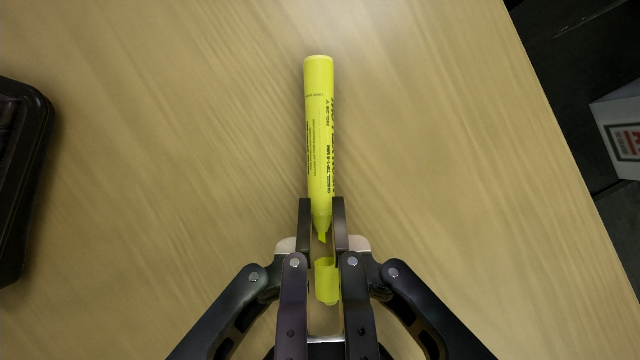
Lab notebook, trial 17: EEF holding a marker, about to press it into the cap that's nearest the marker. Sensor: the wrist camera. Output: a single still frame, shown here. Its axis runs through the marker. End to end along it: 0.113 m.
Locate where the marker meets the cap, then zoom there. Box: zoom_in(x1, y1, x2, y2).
zoom_in(280, 180, 380, 280)
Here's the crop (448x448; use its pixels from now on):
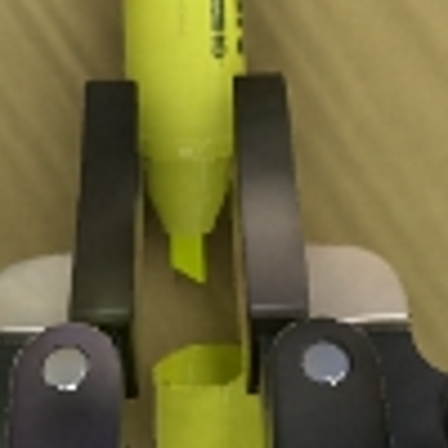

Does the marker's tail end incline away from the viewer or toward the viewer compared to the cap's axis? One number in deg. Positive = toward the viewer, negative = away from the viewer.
0

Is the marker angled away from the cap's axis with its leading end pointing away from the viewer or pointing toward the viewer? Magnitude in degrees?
0 degrees

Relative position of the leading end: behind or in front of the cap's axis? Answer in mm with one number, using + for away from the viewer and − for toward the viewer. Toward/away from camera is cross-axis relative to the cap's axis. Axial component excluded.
+2

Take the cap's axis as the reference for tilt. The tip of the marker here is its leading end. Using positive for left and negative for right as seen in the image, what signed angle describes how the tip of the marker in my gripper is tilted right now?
6°

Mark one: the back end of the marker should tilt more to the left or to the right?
left

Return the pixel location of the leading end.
[195, 280]

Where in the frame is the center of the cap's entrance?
[204, 365]

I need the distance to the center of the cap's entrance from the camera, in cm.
16.8 cm

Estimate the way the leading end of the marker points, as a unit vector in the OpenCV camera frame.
[0.02, 0.99, 0.12]

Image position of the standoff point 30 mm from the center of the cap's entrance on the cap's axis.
[178, 165]

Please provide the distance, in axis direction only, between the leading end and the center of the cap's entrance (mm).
12 mm

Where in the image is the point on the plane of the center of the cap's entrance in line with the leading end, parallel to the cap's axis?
[206, 360]
